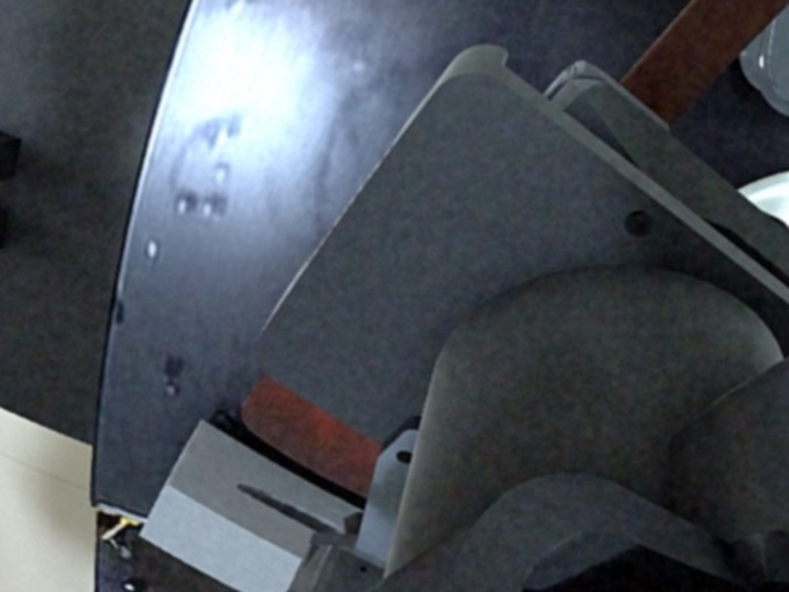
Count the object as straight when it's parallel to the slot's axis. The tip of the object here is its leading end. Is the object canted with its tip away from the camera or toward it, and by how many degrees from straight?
Tip away from the camera, 6°

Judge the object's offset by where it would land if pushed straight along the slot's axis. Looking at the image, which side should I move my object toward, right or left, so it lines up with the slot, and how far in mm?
Right, 18 mm

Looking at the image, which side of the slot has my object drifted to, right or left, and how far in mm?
Left, 18 mm
